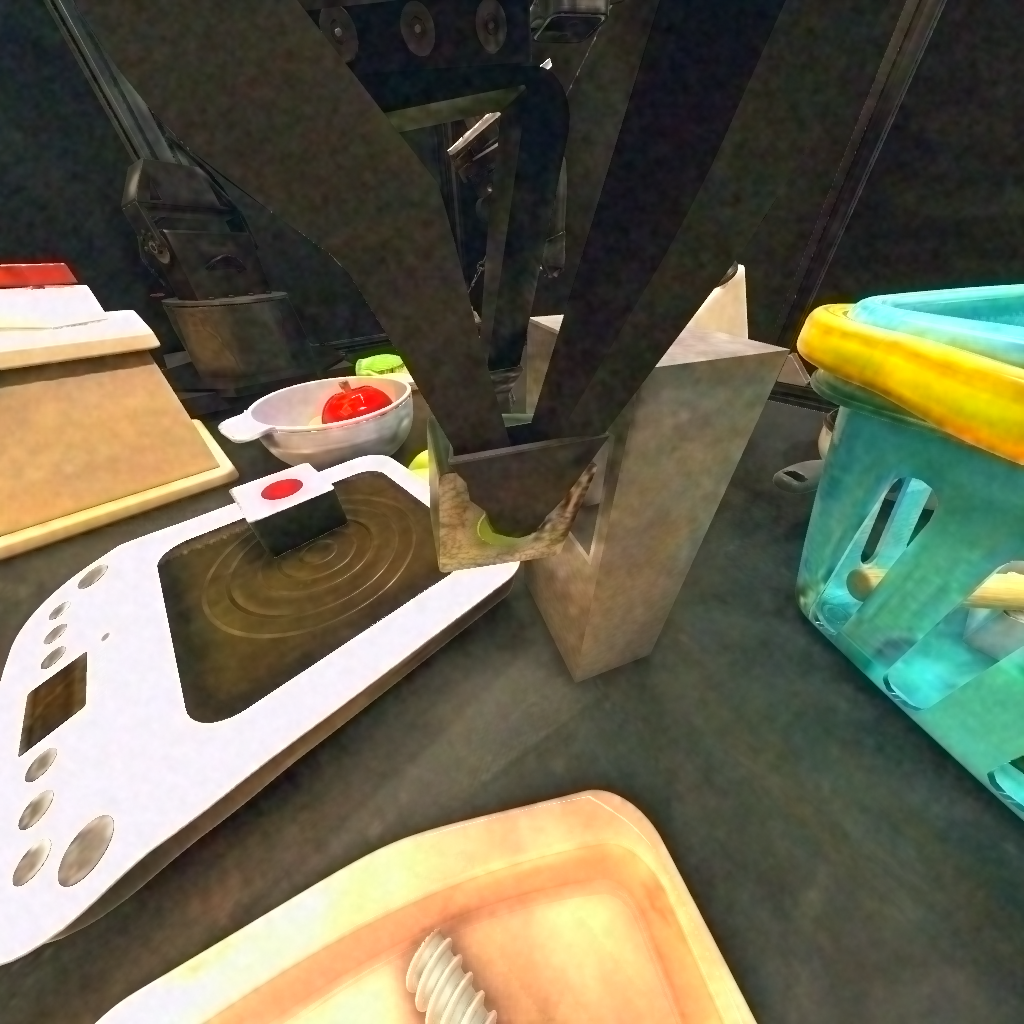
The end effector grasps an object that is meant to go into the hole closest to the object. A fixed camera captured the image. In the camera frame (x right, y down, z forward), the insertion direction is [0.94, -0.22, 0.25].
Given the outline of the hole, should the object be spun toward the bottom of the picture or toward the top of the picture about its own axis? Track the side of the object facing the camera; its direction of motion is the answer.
up
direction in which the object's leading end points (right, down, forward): [0.95, -0.10, 0.29]

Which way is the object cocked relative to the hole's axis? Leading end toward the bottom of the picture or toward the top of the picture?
down

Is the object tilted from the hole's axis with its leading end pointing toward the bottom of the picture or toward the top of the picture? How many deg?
down, 7°

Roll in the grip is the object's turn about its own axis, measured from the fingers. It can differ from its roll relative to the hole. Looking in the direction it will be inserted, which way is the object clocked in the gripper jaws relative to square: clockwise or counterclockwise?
Clockwise

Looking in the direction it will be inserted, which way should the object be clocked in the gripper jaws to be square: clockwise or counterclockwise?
Counterclockwise
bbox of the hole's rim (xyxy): [556, 408, 610, 557]
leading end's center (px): (562, 488)
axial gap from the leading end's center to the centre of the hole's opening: 5.2 mm
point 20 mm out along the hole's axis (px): (515, 499)
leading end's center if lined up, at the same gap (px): (562, 489)
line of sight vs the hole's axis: 64°
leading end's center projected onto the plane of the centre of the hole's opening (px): (578, 485)
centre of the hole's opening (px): (578, 485)

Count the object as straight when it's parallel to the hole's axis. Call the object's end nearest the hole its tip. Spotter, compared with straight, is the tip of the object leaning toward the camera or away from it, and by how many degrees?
Away from the camera, 2°

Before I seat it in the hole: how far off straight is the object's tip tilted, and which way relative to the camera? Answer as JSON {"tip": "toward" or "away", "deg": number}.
{"tip": "away", "deg": 2}
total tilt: 7°
